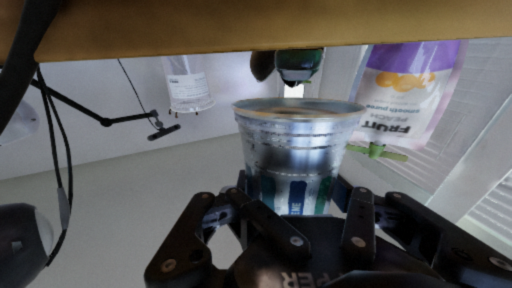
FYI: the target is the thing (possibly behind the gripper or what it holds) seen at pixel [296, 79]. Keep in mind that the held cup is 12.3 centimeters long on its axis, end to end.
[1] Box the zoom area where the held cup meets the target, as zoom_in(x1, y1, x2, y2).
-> zoom_in(250, 0, 450, 200)
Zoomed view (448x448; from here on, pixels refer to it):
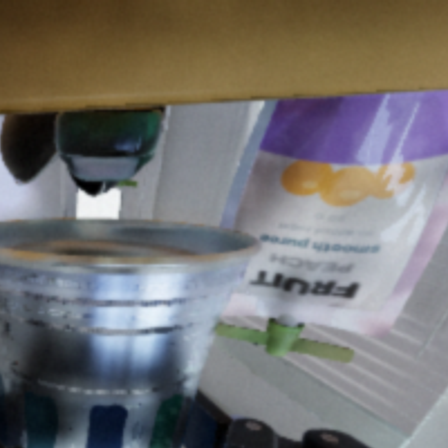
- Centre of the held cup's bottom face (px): [97, 230]
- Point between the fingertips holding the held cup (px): [76, 392]
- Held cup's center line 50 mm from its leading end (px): [87, 361]
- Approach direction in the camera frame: [-0.04, -0.85, -0.53]
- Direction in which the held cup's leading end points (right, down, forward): [0.00, -0.93, -0.36]
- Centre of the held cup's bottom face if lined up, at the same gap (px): [99, 230]
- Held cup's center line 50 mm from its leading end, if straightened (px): [87, 348]
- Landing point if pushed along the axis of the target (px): [102, 179]
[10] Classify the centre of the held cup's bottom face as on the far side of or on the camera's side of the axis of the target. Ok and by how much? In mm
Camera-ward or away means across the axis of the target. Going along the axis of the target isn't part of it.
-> Hard to tell from this view: somewhere between 11.0 mm to the camera's side and 4.0 mm to the far side. I'd look again from closer, or from another side.
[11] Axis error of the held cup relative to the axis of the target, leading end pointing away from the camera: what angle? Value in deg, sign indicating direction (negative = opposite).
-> +11
